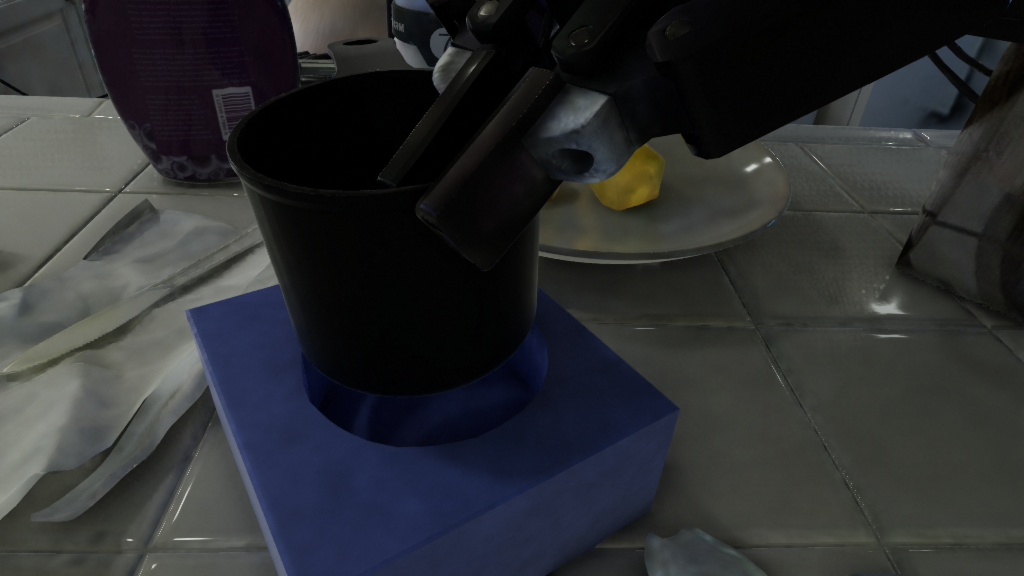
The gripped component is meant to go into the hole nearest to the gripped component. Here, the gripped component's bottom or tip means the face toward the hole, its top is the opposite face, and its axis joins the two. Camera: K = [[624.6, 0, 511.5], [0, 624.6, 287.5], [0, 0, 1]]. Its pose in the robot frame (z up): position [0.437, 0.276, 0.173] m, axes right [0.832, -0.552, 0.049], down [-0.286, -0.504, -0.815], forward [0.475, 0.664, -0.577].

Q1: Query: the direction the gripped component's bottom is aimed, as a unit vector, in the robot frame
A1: [0.06, -0.01, -1.00]
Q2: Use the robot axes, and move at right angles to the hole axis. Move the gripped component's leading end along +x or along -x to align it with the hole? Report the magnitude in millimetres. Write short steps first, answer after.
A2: Move right ≈ 2.0 mm, along [0.90, -0.43, 0.00]
Move to the far side ≈ -5.1 mm, along [0.43, 0.90, 0.00]
x: 2.0 × 0.9 + -5.1 × 0.43 = -0.4 mm
Answer: -x, 0.4 mm
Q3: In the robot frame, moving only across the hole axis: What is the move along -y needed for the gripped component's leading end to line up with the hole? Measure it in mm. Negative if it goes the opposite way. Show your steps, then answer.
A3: Move right ≈ 2.0 mm, along [0.90, -0.43, 0.00]
Move to the far side ≈ -5.1 mm, along [0.43, 0.90, 0.00]
y: 2.0 × -0.43 + -5.1 × 0.9 = -5.4 mm
Answer: +5.4
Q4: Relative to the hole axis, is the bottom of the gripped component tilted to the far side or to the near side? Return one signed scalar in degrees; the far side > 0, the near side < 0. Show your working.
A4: If it were straight, the gripped component would be seen about 52° from end-on
It's seen about 51° from end-on
Its top leans 52 - 51 = 1° to the near side, so its bottom points to the far side
Answer: +1
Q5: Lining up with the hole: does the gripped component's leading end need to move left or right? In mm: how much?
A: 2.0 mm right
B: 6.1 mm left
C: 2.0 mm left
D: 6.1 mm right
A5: A
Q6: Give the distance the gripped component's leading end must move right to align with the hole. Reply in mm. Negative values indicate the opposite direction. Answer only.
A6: +2.0
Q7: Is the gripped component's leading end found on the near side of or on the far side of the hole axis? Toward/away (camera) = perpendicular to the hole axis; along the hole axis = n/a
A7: far side
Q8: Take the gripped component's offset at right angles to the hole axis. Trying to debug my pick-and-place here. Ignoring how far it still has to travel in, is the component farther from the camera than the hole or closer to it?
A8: Farther
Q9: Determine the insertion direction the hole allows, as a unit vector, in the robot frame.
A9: [0.00, 0.00, -1.00]
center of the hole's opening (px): (425, 351)
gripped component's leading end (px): (417, 318)
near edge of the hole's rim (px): (430, 447)
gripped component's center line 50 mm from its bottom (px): (398, 165)
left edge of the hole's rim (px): (298, 358)
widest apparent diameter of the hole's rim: 247 px
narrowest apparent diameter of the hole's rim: 164 px
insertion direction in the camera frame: [-0.05, 0.82, 0.58]
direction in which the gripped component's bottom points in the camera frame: [0.01, 0.80, 0.60]
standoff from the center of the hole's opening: 8.9 mm
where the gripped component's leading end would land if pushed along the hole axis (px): (418, 340)
